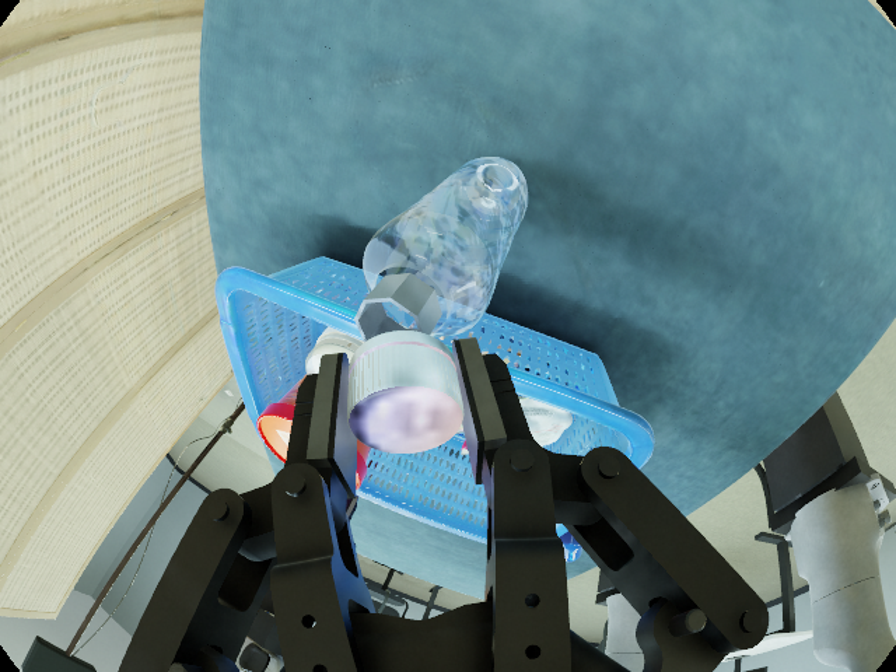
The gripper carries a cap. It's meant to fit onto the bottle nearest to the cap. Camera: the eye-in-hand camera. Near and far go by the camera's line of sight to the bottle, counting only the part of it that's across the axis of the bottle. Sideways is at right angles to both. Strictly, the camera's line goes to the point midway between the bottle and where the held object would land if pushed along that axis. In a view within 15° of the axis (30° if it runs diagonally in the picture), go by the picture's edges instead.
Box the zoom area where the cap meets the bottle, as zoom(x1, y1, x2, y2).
zoom(290, 180, 560, 450)
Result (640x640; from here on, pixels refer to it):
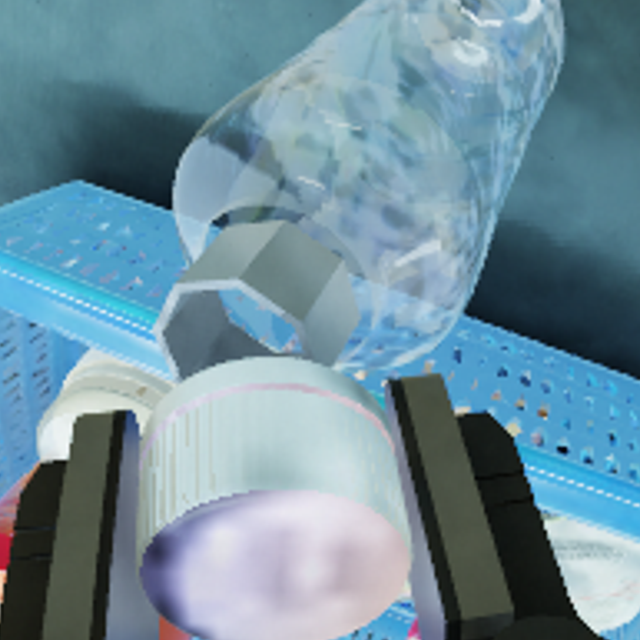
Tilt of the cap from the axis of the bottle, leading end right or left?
left
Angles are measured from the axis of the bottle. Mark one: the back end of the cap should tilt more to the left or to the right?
left
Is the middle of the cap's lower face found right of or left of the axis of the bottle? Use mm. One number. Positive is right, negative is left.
10.8
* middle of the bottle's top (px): [234, 356]
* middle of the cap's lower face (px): [267, 453]
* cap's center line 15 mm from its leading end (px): [273, 546]
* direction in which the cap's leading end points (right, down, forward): [-0.13, -0.65, 0.75]
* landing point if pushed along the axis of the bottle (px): [311, 377]
